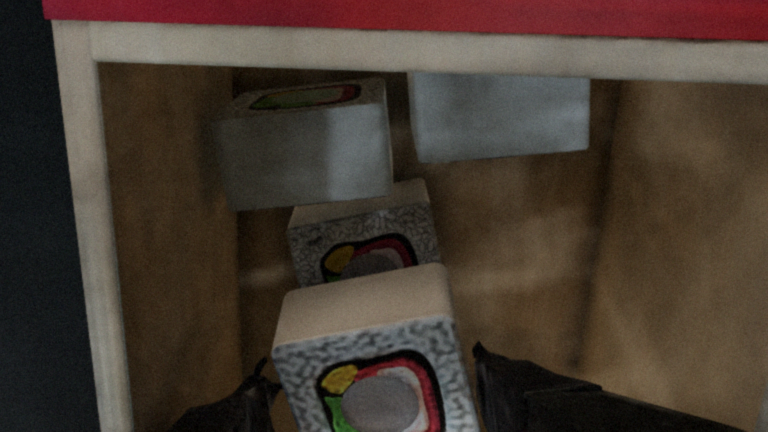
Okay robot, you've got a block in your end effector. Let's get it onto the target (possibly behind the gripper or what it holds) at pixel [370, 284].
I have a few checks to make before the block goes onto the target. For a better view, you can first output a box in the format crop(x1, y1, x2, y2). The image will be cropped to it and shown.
crop(160, 42, 550, 432)
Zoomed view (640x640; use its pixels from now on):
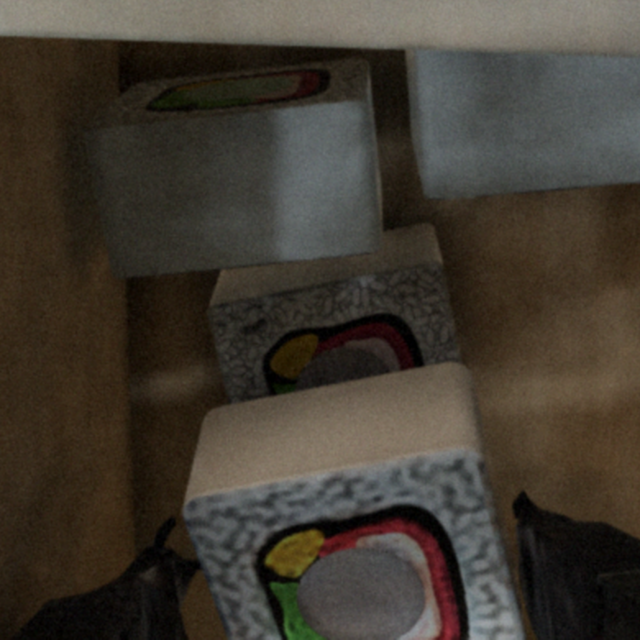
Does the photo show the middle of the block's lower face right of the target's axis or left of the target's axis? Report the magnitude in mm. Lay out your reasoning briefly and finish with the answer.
Leading end at [362, 487], target at [346, 397]
Gap along the axis ≈ 16.1 mm
Pushed straight on, it lands at [361, 434]
Its miss has a component of 15.5 px right
Scale that way ≈ 6.46 px/mm
Offset = 15.5 / 6.46 = 2.4 mm
Answer: Right, 2.4 mm
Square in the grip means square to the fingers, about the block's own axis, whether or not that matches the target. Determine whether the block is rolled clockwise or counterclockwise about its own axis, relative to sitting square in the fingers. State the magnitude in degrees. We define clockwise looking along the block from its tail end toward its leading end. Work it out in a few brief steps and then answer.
Across its leading end, its midline runs from [236, 510] to [492, 463]
Square in the fingers, that would run from [231, 492] to [494, 482]
So it's rolled about 10° counterclockwise
Answer: Counterclockwise, 10 degrees
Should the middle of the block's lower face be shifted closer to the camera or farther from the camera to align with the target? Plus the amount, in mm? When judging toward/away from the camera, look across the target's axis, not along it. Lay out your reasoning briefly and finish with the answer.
Leading end at [362, 487], target at [346, 397]
Gap along the axis ≈ 16.1 mm
Pushed straight on, it lands at [361, 434]
Its miss has a component of 37.6 px farther from the camera
Scale that way ≈ 5.82 px/mm
Offset = 37.6 / 5.82 = 6.5 mm
Answer: Closer, 6.5 mm
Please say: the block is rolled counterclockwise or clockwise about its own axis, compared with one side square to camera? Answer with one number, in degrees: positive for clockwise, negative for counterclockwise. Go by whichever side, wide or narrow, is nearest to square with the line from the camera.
-13
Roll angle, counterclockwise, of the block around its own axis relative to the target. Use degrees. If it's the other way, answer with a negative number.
1
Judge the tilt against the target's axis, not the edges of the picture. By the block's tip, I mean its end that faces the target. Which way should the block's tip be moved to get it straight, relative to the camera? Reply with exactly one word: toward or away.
away
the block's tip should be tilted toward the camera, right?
no
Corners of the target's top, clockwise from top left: [199, 313], [440, 262], [484, 476], [259, 520]
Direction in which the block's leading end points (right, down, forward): [0.00, -0.47, 0.88]
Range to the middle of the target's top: 17.1 cm
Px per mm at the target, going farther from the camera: 5.9
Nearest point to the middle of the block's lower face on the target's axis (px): [345, 446]
